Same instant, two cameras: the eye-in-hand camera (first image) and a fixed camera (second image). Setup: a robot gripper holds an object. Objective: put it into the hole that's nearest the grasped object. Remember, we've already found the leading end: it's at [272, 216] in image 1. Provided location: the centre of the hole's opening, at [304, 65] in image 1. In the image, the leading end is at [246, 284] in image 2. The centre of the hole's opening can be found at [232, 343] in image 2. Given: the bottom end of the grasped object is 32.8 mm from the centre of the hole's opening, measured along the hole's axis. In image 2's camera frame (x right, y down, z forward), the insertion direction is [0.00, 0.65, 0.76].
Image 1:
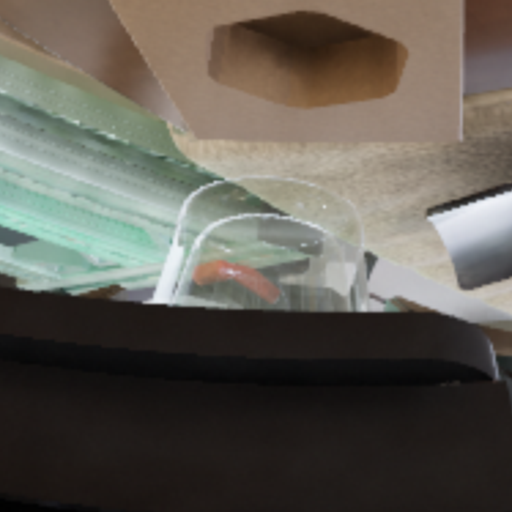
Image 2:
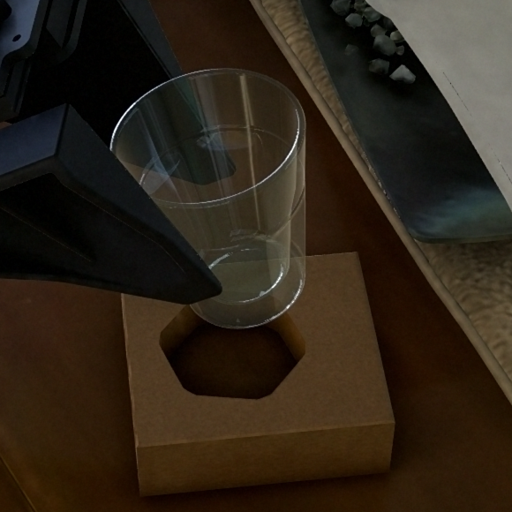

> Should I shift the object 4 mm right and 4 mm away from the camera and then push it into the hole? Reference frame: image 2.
Not yet. That move goes the wrong way. Tilt the object's rear end 10° right, pivoting on its leading end. Shift the object 4 mm left and 4 mm away from the camera. Then push it straight in.
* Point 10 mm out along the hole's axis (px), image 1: [300, 107]
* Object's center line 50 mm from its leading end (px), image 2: [214, 166]
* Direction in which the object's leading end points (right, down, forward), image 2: [0.18, 0.66, 0.73]
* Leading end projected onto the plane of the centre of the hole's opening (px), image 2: [245, 353]
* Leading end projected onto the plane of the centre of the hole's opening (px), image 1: [286, 72]
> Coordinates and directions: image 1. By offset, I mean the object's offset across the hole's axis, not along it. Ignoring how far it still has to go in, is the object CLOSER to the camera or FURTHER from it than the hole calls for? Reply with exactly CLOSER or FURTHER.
FURTHER
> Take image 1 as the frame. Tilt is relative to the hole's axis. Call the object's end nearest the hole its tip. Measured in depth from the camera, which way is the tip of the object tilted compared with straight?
Away from the camera
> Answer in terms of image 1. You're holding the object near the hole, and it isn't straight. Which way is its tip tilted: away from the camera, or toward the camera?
away
